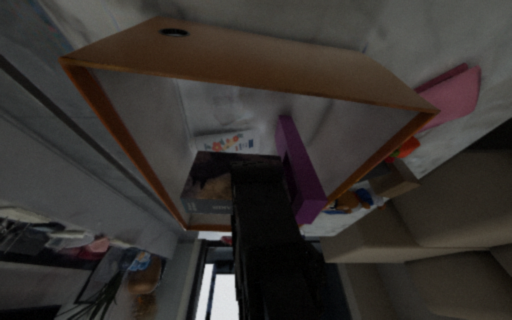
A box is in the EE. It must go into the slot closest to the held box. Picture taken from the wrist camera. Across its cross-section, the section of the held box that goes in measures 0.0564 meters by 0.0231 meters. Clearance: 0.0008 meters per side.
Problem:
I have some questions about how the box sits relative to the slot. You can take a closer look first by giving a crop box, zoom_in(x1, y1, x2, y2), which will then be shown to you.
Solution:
zoom_in(160, 110, 320, 270)
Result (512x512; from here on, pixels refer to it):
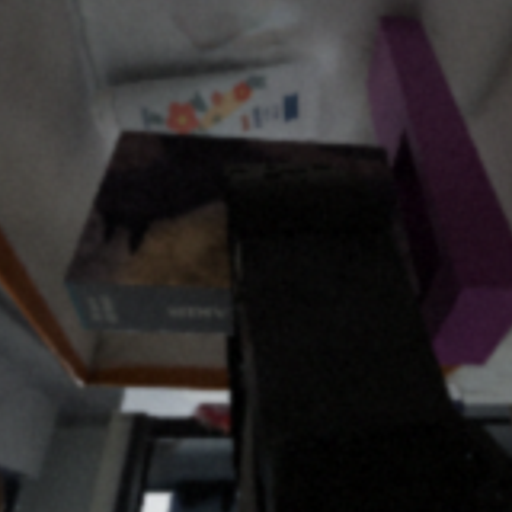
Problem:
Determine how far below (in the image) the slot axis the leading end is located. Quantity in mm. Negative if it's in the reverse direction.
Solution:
7.1
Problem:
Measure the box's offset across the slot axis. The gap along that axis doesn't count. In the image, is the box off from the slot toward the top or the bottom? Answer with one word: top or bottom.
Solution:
bottom
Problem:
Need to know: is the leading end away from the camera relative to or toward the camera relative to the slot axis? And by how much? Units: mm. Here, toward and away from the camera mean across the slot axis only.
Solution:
Can't tell exactly from this view: somewhere between 13.0 mm toward and 1.0 mm away. I'd look again from closer, or from another side.
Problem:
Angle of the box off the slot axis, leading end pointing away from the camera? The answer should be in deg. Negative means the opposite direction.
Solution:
1.0
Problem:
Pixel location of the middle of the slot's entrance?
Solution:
[410, 211]
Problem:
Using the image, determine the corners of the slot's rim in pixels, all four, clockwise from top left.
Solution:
[404, 125], [441, 261], [417, 314], [388, 177]
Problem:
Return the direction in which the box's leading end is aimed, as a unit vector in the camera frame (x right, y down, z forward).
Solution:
[0.99, 0.06, 0.10]
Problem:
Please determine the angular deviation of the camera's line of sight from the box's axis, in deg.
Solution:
73.9 deg
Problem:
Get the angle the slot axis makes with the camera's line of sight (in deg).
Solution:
73.0 deg
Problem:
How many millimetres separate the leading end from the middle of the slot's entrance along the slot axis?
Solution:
6.4 mm
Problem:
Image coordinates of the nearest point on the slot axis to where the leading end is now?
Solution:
[390, 210]
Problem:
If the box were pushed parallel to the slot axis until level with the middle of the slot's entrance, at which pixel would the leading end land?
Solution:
[413, 234]
